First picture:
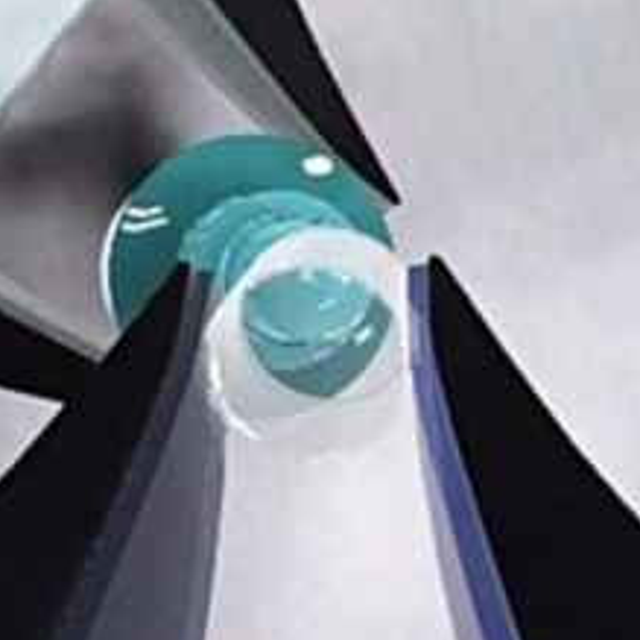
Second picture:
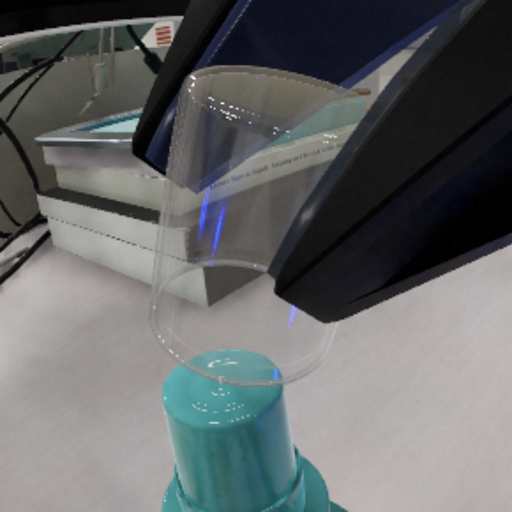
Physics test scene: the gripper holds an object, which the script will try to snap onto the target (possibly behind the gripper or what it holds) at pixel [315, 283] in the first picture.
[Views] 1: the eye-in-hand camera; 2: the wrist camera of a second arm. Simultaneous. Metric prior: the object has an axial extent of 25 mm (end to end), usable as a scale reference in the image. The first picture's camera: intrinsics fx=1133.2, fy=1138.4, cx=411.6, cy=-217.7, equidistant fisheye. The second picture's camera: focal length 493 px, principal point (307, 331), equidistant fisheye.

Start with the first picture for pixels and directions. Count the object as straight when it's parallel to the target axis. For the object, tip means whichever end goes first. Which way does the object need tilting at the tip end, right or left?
Left
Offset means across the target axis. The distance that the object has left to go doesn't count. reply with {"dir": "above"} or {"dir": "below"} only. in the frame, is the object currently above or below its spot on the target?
{"dir": "below"}
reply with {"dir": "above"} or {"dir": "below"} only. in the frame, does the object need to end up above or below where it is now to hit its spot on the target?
{"dir": "above"}
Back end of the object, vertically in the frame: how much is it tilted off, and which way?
8°, down
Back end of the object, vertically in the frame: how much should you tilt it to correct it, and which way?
8°, up
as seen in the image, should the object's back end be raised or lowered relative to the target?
it should be raised.
